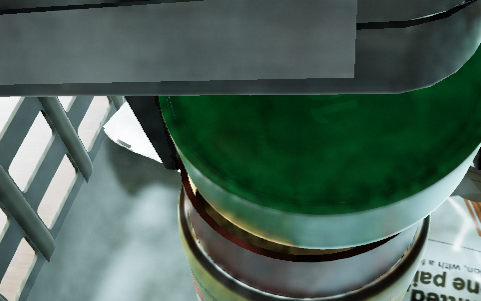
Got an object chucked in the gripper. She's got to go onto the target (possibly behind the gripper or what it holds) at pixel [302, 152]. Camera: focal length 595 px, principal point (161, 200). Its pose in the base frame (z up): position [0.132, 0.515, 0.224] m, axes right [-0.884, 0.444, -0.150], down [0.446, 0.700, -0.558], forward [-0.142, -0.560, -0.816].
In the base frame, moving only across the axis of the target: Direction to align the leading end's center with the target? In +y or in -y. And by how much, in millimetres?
2 mm +y
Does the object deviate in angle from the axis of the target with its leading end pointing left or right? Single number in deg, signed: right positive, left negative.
3
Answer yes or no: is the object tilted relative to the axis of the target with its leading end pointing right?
Yes
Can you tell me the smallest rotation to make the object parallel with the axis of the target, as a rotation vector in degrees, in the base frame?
[7, -8, 0]
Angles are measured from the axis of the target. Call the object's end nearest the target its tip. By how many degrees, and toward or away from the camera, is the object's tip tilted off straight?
10 degrees, away from the camera.
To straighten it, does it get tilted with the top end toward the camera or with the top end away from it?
Top away
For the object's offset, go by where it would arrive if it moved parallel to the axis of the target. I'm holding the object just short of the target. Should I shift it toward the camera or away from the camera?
I should shift it toward the camera.
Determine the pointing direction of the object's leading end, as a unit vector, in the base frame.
[-0.14, -0.11, -0.98]
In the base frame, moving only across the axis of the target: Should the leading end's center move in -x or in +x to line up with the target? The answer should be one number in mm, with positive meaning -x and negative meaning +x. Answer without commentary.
-5
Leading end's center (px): (319, 111)
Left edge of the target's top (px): (180, 144)
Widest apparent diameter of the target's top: 258 px
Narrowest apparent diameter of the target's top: 199 px
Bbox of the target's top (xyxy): [179, 63, 437, 263]
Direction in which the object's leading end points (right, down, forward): [0.23, 0.40, 0.89]
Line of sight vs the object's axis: 32°
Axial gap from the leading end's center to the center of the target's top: 9 mm
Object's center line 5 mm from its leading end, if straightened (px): (320, 96)
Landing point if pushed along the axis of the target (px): (316, 137)
